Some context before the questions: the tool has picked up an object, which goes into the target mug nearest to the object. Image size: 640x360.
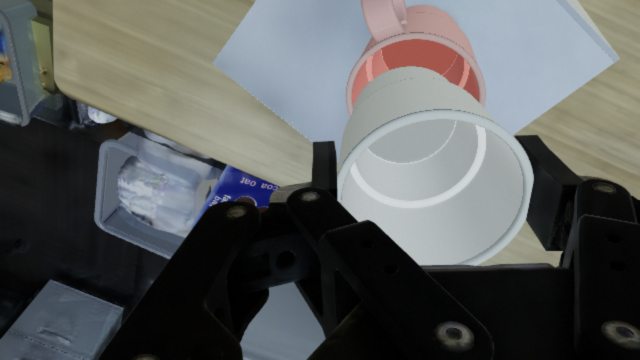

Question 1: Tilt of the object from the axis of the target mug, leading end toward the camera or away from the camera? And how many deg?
6° away
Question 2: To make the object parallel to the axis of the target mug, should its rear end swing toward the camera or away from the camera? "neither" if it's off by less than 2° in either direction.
away
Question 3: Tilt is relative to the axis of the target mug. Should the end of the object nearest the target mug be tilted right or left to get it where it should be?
right
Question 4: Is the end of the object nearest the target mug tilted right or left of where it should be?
left
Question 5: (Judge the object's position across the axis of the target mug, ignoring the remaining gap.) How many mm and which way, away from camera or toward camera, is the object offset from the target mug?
0.8 mm away from the camera.
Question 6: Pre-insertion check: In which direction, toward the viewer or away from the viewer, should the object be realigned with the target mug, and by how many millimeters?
Toward the viewer, 0.8 mm
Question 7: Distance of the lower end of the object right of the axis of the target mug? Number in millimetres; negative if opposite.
-2.5
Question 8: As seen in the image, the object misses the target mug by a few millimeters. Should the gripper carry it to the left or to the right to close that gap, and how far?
To the right, 2.5 mm
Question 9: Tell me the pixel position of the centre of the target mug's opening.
[413, 101]
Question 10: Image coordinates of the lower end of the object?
[405, 118]
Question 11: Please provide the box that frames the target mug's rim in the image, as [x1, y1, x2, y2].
[351, 39, 479, 153]
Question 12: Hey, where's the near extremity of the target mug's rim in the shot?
[420, 39]
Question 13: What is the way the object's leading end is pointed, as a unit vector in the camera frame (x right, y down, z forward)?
[0.03, -0.52, 0.86]
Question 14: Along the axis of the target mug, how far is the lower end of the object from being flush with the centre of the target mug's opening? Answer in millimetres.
14.6 mm
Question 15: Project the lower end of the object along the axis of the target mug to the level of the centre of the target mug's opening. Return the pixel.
[407, 102]
